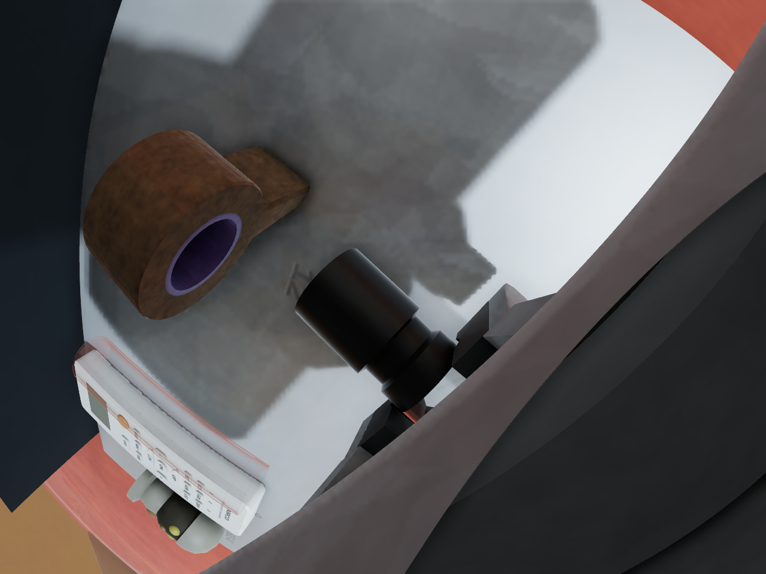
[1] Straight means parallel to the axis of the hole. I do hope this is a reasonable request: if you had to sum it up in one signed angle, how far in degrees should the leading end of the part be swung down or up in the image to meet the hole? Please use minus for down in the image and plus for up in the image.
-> -4.1°

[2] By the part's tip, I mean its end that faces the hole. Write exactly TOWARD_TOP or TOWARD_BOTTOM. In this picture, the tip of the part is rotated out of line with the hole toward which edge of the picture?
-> TOWARD_TOP

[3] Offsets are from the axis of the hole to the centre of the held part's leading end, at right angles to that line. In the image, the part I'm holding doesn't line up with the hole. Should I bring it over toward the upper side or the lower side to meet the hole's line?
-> lower

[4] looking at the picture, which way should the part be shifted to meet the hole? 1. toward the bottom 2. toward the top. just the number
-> 1

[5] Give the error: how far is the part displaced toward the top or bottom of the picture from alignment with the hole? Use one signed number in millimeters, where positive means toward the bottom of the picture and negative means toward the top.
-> -13 mm

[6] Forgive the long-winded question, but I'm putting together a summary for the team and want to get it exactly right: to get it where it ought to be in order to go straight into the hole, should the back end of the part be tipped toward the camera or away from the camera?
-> Away

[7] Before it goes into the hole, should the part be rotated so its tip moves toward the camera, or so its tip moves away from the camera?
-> It should be rotated so its tip moves toward the camera.

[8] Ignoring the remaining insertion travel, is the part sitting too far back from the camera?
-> Yes.

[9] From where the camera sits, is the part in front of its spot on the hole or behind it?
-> behind

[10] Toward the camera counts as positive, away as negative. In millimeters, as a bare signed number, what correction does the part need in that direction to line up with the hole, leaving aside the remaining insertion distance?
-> 3
